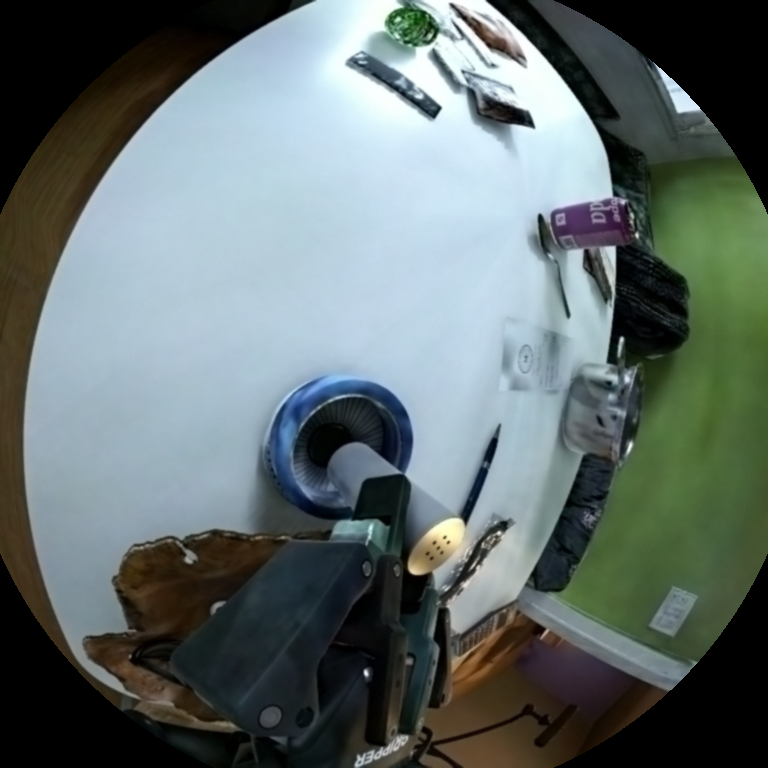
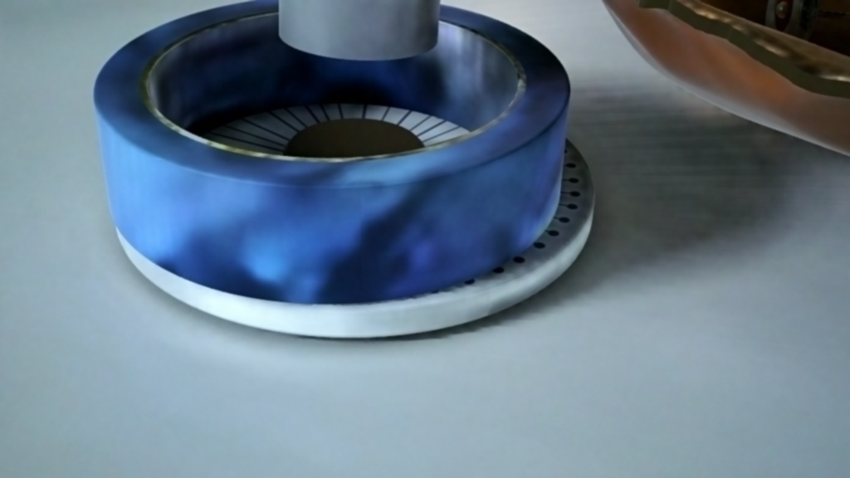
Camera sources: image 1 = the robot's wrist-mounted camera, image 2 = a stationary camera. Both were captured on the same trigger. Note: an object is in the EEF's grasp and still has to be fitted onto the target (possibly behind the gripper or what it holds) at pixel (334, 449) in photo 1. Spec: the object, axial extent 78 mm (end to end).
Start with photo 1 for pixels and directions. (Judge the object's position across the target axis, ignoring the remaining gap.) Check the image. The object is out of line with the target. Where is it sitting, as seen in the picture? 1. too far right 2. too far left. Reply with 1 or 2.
1
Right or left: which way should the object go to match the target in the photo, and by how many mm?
Left, 2.5 mm
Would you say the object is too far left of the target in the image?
No
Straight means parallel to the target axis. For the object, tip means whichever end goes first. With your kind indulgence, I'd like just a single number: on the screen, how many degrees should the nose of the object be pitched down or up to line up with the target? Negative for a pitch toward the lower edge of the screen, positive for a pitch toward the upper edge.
-5°
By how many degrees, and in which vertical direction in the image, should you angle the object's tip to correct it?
5° down
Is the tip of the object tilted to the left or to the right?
The tip is tilted to the left.
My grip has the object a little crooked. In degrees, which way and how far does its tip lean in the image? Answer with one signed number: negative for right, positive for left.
2°
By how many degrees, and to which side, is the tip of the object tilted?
2° to the left
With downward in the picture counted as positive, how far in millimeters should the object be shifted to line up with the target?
-3.4 mm
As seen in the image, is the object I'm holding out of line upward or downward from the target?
downward
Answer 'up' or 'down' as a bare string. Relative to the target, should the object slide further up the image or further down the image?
up
